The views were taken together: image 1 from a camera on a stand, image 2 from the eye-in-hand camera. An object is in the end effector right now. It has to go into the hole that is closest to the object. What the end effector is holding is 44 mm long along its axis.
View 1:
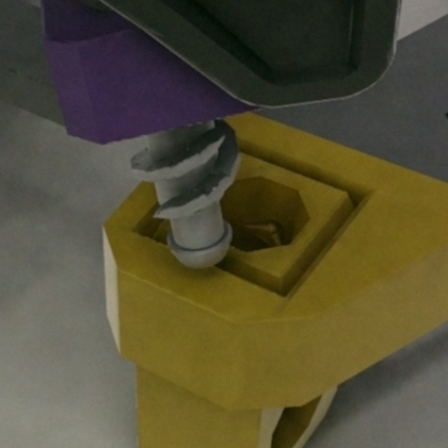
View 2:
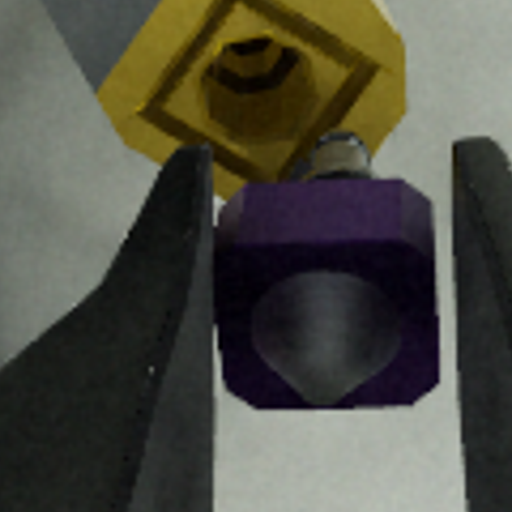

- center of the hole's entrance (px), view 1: [253, 208]
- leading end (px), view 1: [202, 255]
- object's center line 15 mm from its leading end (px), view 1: [181, 142]
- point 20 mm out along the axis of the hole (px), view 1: [264, 68]
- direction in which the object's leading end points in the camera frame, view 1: [0.27, 0.73, 0.62]
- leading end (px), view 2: [339, 146]
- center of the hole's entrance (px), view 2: [256, 90]
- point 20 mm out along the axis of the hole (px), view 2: [266, 158]
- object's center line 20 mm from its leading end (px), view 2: [332, 246]
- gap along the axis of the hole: 2 mm
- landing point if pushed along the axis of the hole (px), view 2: [337, 139]
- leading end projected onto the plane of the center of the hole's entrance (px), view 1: [202, 268]

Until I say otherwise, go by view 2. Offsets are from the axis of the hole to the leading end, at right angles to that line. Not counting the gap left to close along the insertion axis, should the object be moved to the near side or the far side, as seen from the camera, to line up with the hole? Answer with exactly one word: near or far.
near

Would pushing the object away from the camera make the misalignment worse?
Yes

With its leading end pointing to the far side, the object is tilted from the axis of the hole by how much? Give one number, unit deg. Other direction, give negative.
-7

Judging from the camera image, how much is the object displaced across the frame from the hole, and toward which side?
8 mm toward the right

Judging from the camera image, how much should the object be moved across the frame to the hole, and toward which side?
8 mm toward the left

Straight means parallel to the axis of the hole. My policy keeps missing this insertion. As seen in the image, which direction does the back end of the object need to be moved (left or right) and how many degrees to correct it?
Right, 10 degrees

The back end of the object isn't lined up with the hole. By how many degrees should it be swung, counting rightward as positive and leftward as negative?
+10°

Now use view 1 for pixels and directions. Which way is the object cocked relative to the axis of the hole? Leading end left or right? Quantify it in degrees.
10 deg right

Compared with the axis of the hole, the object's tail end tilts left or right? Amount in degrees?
10 deg left
